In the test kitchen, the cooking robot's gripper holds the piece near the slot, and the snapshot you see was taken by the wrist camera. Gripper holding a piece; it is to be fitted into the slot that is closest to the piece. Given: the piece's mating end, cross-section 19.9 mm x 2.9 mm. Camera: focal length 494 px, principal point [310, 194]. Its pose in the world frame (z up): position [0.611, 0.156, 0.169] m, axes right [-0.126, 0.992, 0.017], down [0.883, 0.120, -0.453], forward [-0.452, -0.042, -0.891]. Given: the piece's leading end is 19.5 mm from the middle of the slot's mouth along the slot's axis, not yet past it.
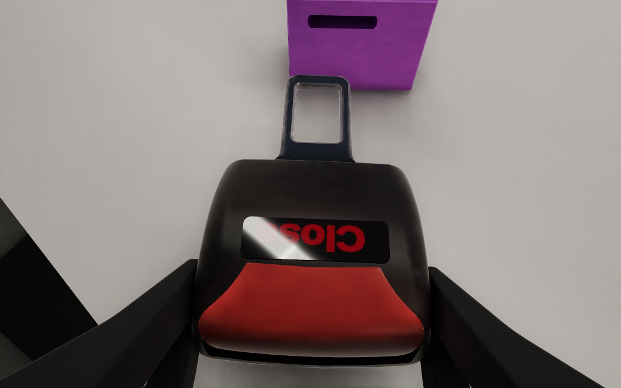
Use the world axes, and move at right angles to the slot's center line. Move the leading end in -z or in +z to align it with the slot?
+z
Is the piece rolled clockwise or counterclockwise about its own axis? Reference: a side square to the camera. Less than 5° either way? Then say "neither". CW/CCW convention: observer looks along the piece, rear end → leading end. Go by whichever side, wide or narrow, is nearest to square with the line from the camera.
neither
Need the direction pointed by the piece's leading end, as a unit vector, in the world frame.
[-0.98, -0.09, -0.15]
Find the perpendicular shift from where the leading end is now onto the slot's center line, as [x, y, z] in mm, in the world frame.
[-0.8, 7.5, 4.4]
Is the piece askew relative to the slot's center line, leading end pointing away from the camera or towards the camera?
away
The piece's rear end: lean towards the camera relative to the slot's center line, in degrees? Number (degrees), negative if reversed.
8.7
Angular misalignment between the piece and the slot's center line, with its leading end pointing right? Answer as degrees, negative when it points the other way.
0.6
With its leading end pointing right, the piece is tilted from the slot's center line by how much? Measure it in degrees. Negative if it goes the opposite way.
0.6
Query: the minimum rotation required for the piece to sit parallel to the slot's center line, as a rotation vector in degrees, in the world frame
[-1, 9, 1]
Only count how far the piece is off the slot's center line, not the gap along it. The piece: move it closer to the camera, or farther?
Closer
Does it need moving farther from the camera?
No.
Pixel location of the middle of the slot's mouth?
[342, 22]
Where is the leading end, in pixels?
[318, 77]
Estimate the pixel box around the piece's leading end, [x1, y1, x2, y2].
[290, 73, 346, 82]
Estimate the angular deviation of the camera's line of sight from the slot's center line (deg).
43.9
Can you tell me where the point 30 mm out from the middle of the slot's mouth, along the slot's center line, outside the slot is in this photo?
[344, 96]
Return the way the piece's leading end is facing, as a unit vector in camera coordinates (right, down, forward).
[0.03, -0.81, 0.58]
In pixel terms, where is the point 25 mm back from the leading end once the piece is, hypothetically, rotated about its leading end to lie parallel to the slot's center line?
[317, 145]
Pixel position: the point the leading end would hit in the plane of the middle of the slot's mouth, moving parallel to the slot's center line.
[318, 31]
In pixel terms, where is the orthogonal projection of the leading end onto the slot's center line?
[343, 68]
